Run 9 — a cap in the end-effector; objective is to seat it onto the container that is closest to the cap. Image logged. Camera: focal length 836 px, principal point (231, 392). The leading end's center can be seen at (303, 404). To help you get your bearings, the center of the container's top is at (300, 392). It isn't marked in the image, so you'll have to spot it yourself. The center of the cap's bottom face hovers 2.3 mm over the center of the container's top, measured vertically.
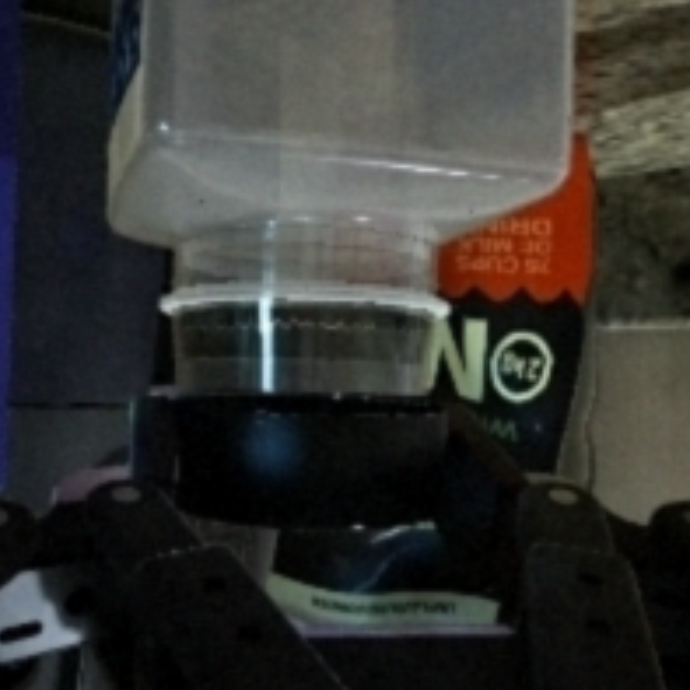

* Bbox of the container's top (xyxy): [175, 389, 428, 396]
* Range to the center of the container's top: 16.4 cm
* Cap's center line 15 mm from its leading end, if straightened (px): (301, 480)
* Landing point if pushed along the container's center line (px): (303, 392)

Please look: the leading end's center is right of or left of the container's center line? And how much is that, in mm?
Right, 0.7 mm

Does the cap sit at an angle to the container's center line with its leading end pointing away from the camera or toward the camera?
Toward

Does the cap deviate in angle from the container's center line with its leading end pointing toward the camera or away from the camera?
Toward

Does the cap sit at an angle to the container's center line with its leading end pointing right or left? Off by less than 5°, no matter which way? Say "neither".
neither
